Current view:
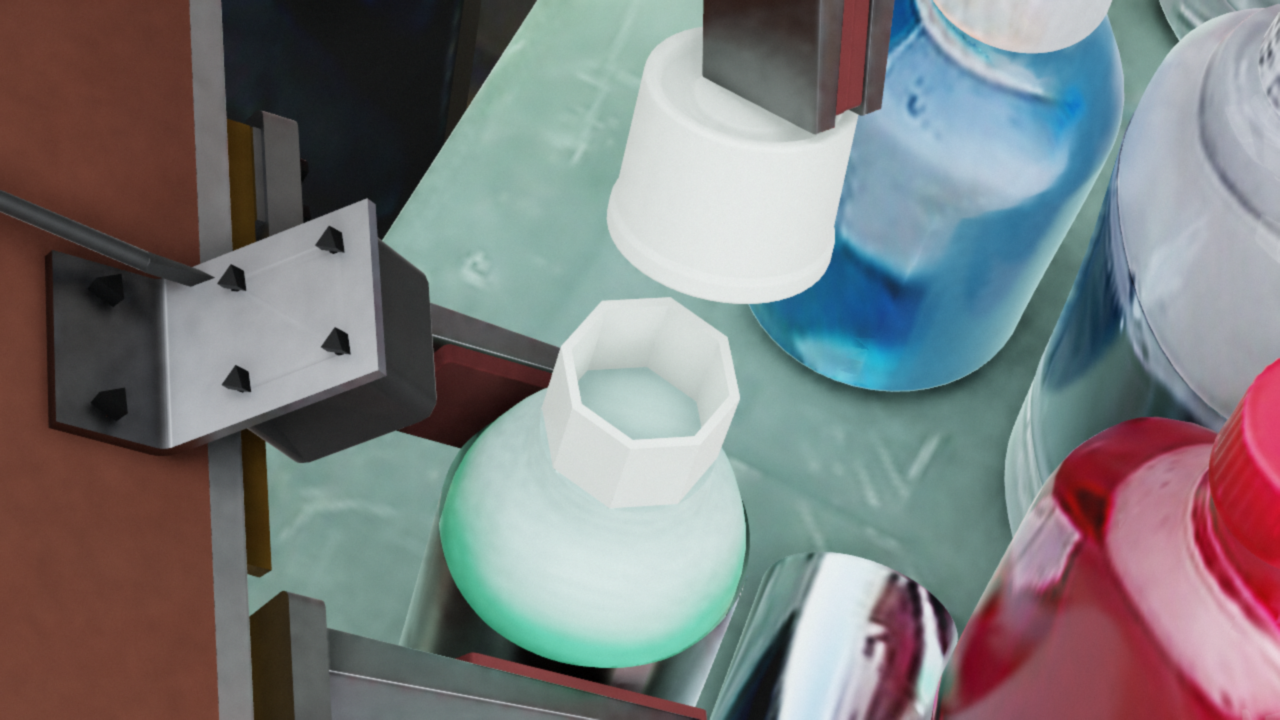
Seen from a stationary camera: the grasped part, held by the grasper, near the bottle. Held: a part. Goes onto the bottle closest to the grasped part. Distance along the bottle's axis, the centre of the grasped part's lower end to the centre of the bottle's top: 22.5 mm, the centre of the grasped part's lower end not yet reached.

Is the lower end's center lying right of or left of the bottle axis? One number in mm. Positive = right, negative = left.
2.8

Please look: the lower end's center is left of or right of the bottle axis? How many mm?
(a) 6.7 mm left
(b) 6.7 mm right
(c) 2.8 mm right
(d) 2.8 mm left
c

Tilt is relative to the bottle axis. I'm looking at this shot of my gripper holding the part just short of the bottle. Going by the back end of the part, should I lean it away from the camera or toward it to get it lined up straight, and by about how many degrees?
Toward the camera, 21°

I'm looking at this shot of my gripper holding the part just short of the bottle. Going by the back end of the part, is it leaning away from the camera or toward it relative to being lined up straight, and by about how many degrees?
Away from the camera, 21°

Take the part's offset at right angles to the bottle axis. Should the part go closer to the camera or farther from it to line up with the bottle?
Closer
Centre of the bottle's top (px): [650, 372]
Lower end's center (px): [717, 241]
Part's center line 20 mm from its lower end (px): [744, 121]
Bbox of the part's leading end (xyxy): [605, 173, 829, 310]
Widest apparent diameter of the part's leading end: 228 px
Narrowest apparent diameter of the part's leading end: 130 px
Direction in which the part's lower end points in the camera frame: [-0.17, 0.79, 0.60]
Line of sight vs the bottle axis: 33 degrees
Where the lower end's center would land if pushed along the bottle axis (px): [687, 326]
